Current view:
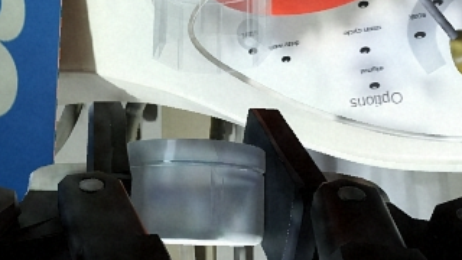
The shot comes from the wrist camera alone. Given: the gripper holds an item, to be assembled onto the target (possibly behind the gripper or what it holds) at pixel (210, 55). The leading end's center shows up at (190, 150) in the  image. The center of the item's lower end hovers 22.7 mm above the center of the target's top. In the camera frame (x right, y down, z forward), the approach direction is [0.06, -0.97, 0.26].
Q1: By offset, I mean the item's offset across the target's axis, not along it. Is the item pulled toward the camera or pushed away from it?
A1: pulled
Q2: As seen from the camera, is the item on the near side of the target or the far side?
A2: near
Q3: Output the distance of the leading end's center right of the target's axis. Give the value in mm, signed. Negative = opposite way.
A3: -4
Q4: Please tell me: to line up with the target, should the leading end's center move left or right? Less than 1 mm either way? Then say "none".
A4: Right
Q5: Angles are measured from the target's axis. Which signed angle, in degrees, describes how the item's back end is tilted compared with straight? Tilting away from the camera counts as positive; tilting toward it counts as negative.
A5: +4°
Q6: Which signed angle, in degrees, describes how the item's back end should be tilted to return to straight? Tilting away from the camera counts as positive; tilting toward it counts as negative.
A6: -4°
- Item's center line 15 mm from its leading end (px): (189, 221)
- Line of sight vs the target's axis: 69°
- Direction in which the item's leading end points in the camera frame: [0.05, -0.98, 0.18]
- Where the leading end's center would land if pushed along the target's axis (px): (192, 50)
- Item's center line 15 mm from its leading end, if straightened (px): (189, 220)
